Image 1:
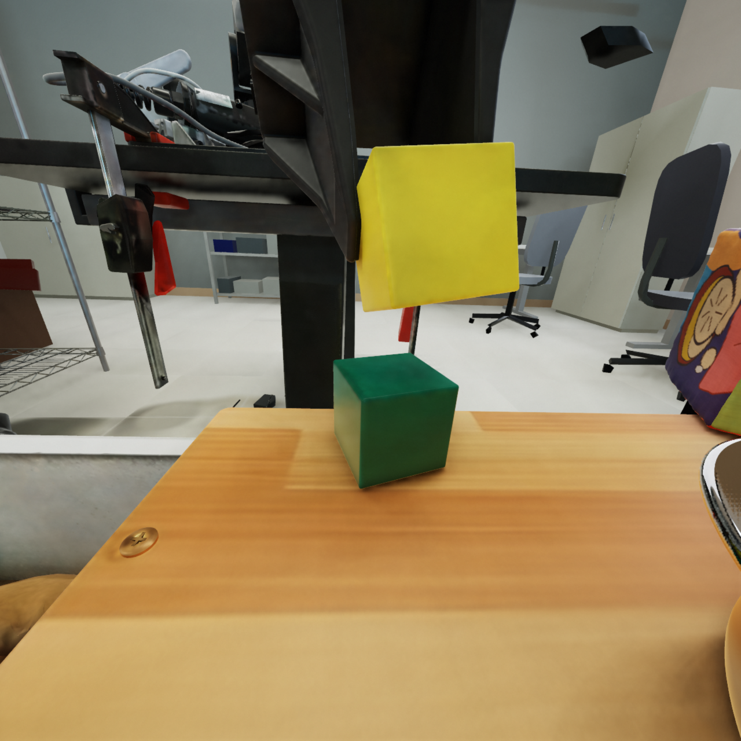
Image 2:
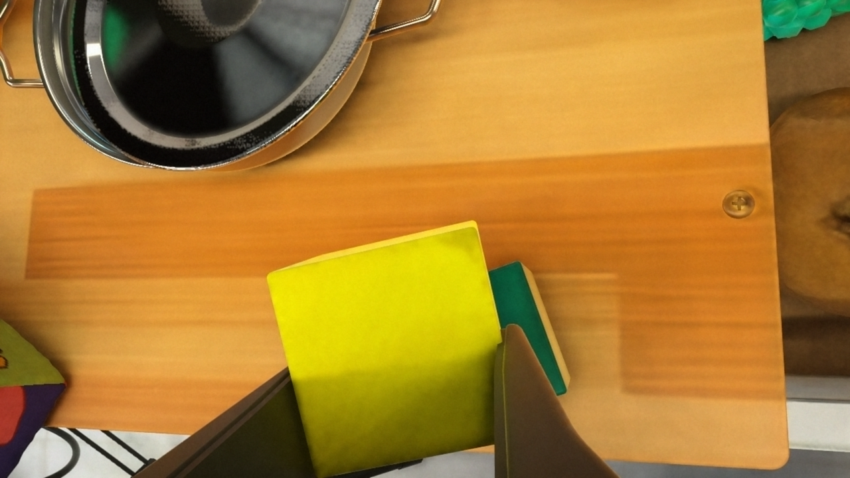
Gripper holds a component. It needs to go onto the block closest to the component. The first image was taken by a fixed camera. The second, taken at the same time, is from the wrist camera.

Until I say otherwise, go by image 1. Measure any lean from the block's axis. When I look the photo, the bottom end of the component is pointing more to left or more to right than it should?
right
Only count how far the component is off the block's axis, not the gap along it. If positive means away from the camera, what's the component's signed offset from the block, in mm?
-5 mm
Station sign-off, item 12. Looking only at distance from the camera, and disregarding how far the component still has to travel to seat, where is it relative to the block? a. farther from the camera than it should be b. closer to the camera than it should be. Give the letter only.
b
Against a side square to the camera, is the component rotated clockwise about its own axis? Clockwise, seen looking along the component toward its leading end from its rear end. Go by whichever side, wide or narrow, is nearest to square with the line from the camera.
No
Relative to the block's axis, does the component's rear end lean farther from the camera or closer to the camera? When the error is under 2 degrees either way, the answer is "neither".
Farther
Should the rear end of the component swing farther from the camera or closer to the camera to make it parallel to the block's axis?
Closer
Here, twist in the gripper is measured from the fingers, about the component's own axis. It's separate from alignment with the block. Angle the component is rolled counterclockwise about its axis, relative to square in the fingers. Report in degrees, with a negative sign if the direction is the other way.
1
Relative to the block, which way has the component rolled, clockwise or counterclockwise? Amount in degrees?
7 degrees clockwise
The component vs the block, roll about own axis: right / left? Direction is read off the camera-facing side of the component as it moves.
Left
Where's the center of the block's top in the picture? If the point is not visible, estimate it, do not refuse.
(391, 371)
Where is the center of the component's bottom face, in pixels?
(430, 303)
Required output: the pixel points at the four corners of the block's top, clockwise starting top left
(332, 358), (411, 352), (461, 385), (361, 399)
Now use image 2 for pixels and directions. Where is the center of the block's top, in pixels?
(477, 346)
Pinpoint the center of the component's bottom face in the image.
(414, 316)
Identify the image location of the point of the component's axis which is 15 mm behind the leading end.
(405, 334)
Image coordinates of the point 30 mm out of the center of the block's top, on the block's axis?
(445, 354)
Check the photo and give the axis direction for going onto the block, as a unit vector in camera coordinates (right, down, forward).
[0.26, 0.13, 0.96]
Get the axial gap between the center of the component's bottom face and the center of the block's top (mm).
22
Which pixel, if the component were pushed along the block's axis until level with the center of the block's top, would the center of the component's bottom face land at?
(442, 316)
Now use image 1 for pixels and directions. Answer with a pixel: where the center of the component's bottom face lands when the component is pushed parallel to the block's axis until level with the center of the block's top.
(420, 380)
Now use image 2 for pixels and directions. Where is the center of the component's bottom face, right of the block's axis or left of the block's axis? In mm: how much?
8 mm left
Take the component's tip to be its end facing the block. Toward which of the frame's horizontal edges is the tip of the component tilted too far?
Toward the top edge
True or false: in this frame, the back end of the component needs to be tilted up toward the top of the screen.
True
